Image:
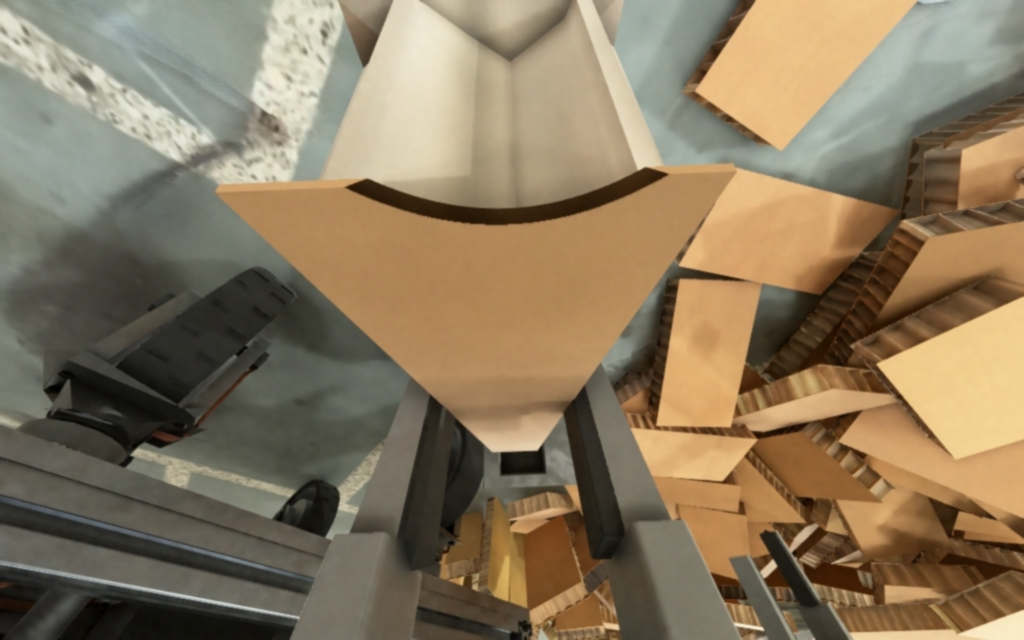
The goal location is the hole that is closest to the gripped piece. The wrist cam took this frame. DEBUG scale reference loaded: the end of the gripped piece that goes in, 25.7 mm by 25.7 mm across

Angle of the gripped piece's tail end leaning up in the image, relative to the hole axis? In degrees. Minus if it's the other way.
4.6
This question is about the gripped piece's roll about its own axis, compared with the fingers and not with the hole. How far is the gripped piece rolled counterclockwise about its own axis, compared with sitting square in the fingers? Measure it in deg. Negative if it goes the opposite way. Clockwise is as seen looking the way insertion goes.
-0.2
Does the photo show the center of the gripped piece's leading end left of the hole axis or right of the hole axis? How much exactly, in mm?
Left, 4 mm
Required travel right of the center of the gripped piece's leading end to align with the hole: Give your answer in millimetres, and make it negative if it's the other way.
4
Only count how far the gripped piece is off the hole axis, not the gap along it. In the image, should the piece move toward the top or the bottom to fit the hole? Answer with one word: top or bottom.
bottom
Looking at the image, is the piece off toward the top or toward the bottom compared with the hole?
It's off toward the top of the image.
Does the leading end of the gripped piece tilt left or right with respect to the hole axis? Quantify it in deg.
Right, 0.6 deg
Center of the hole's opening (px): (521, 449)
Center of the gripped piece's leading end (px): (514, 427)
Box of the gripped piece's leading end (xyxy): [492, 404, 537, 452]
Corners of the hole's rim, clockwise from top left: (498, 426), (542, 424), (546, 474), (499, 476)
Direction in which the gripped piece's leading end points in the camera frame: [0.02, 0.47, 0.88]
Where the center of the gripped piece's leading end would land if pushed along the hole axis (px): (514, 427)
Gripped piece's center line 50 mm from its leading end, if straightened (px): (513, 420)
